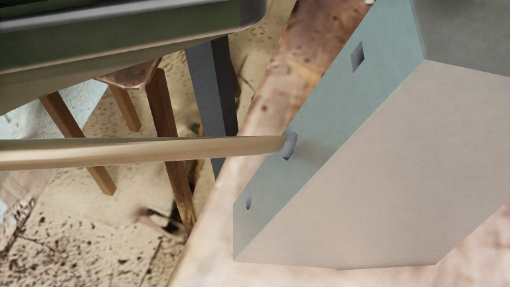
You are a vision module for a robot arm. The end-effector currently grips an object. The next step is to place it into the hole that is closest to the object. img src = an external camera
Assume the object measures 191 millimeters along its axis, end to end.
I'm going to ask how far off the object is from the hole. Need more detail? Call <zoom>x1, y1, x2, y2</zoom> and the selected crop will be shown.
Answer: <zoom>170, 40, 370, 240</zoom>
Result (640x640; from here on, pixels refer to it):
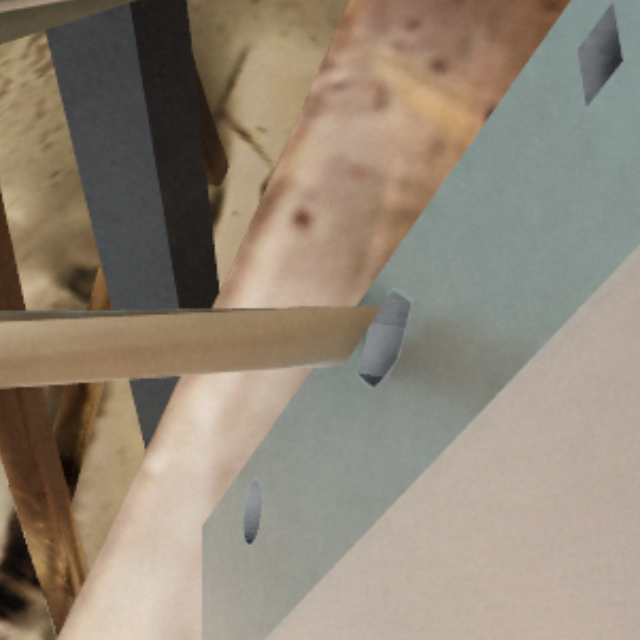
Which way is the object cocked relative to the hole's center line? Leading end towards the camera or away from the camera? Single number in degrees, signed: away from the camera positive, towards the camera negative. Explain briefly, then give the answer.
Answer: If it were straight, the object would be seen about 71° from end-on
It's seen about 68° from end-on
Its tail end leans 71 - 68 = 3° towards the camera, so its leading end points away from the camera
Answer: 3
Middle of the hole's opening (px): (383, 339)
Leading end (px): (360, 336)
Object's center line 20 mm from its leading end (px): (174, 343)
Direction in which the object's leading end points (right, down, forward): [0.95, -0.03, 0.31]
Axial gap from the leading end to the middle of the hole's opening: 3.2 mm
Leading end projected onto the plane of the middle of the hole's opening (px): (389, 340)
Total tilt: 10 degrees
